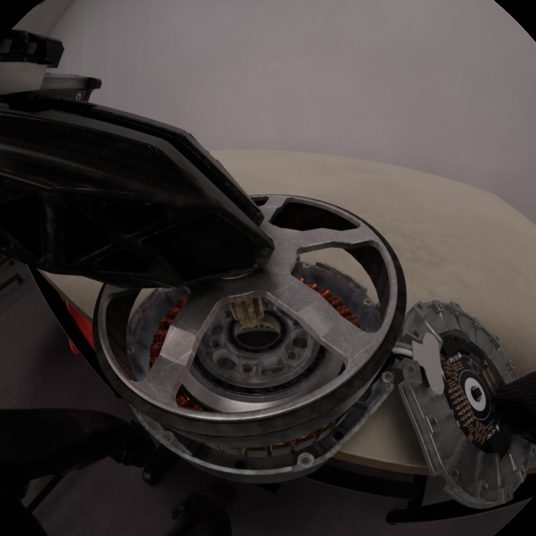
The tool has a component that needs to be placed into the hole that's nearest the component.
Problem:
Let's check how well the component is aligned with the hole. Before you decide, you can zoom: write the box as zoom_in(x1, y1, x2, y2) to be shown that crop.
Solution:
zoom_in(160, 220, 310, 370)
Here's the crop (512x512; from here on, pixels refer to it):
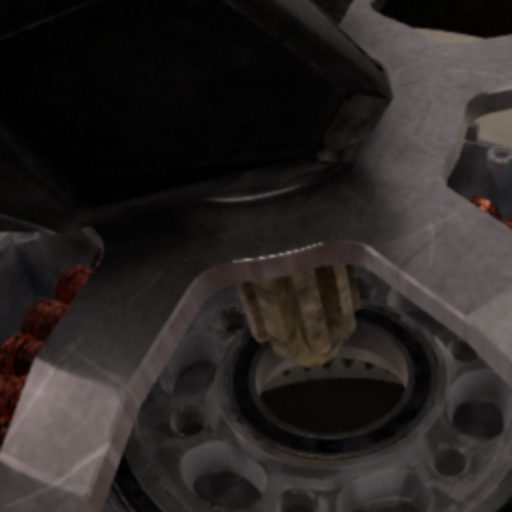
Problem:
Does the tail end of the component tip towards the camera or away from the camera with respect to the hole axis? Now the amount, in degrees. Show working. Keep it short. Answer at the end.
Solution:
Bottom at (311, 341)
20 mm back along its center line: (275, 193)
If it were straight, that would be at (299, 173)
The difference has a component of 15.5 px towards the camera
At about 6.94 px/mm, that's 15.5 / 6.94 = 2.2 mm
Its tail end leans asin(2.2 / 20) = 6° that way, so its bottom points away from the camera
Final answer: 6 deg towards
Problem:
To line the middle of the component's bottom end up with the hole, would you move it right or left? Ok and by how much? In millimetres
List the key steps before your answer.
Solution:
Bottom at (311, 341), hole at (331, 373)
Gap along the axis ≈ 2.8 mm
Pushed straight in, it lands at (313, 361)
Its miss has a component of 17.0 px left
Scale that way ≈ 10.06 px/mm
Offset = 17.0 / 10.06 = 1.7 mm
Final answer: 1.7 mm right
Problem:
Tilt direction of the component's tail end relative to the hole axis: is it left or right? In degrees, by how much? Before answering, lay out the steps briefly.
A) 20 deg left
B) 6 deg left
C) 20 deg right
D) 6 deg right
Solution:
Bottom at (311, 341)
20 mm back along its center line: (275, 193)
If it were straight, that would be at (299, 173)
The difference has a component of 24.9 px left
At about 12.18 px/mm, that's 24.9 / 12.18 = 2.0 mm
Its tail end leans asin(2.0 / 20) = 6° that way, so its bottom points right
Final answer: B
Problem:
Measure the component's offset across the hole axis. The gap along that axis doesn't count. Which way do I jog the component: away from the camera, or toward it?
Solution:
toward
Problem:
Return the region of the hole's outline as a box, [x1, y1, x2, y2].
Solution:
[255, 320, 407, 432]
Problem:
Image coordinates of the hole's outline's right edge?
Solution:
(407, 367)
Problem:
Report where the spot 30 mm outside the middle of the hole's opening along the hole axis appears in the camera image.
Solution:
(317, 108)
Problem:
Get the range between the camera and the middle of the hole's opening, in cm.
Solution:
8.2 cm
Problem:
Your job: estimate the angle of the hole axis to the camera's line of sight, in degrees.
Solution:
42
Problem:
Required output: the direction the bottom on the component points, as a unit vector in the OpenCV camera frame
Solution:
[0.10, 0.76, 0.65]
